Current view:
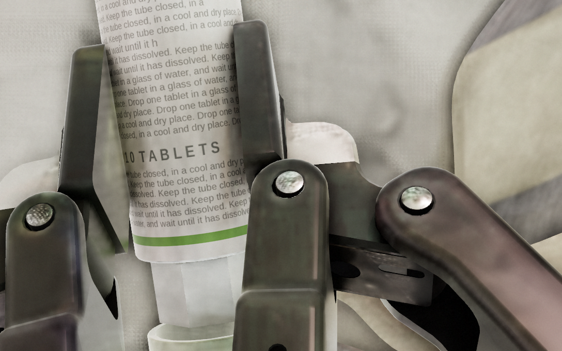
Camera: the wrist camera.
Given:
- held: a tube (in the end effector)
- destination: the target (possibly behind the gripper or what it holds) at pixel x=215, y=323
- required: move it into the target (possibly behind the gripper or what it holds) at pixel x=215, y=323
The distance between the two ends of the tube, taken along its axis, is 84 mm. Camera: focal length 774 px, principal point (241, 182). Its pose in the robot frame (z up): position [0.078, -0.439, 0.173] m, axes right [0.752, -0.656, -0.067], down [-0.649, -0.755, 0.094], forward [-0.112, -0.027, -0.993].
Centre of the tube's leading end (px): (213, 309)
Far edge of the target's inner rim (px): (213, 310)
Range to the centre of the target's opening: 16.3 cm
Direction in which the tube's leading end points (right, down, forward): [0.14, 0.98, 0.13]
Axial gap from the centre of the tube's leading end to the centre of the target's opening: 2.4 mm
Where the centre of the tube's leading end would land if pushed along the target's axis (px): (215, 320)
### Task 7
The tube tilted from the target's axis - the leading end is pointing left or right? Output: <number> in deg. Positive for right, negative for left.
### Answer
0
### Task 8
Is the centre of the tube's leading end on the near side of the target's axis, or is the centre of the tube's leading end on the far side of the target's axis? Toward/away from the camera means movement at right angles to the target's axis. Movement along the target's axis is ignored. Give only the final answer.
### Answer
Far side
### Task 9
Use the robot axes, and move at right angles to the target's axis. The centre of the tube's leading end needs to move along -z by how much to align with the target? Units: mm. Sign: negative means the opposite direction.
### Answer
-2.3
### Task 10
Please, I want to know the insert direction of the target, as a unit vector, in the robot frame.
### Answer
[-0.54, -0.84, 0.03]
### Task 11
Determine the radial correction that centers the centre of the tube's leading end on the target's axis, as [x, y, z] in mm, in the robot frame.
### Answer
[0.4, -0.2, 2.3]
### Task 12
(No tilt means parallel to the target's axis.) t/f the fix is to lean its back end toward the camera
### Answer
false
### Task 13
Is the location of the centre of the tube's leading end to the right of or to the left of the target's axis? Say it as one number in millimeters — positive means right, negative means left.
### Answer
-0.1
